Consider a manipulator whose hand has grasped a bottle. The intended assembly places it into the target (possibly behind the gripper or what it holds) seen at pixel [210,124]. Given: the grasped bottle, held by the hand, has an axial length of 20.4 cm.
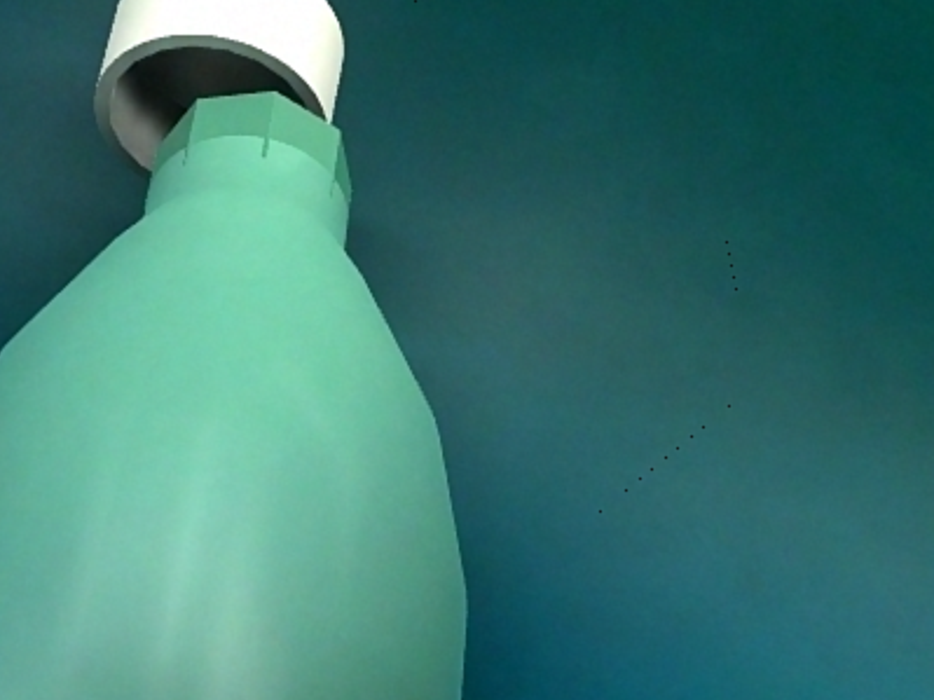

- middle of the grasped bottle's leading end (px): (254,168)
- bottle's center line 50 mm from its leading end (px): (200,488)
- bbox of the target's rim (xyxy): [109, 47, 312, 193]
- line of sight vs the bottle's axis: 44°
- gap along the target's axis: 6 mm
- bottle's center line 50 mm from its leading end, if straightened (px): (182,512)
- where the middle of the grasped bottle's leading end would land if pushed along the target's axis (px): (261,134)

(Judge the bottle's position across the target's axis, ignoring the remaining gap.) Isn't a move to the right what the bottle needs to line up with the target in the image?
No

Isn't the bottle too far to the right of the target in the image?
Yes

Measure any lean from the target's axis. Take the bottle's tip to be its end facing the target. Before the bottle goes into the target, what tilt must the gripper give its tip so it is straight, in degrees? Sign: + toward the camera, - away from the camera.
+7°

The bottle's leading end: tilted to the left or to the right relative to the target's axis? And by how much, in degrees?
left, 1°
